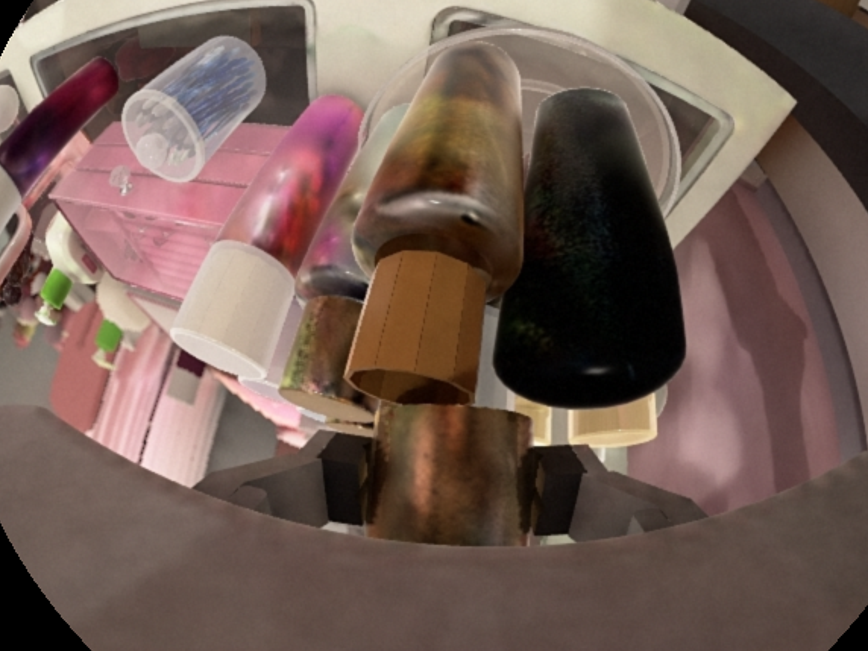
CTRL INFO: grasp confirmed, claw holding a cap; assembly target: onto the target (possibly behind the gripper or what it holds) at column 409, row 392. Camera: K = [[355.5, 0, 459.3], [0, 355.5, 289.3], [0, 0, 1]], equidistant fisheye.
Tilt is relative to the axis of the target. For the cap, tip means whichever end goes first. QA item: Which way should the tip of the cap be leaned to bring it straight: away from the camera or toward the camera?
The tip should be leaned 2° away from the camera.
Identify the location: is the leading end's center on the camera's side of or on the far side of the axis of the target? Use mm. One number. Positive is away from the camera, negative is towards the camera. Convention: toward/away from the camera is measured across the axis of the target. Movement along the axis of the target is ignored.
2
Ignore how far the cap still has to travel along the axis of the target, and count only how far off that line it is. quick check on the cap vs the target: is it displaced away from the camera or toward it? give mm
away from the camera, 2 mm
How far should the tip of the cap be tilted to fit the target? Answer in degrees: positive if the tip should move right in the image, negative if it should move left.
+3°
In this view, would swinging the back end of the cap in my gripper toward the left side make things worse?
No
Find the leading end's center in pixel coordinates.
[454, 420]
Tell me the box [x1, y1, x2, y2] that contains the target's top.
[344, 367, 475, 410]
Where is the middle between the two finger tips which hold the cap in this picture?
[452, 464]
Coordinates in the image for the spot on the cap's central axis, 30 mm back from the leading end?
[447, 536]
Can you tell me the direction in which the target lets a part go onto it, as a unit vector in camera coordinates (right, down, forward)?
[0.11, -0.83, 0.54]
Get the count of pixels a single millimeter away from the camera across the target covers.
1.1
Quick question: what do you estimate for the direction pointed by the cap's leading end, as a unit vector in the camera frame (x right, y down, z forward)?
[0.05, -0.86, 0.52]
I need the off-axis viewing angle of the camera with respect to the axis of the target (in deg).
75°
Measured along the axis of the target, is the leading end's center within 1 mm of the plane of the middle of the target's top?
No
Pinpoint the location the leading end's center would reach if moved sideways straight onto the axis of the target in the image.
[406, 412]
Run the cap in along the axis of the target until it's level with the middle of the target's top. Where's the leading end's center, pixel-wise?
[456, 401]
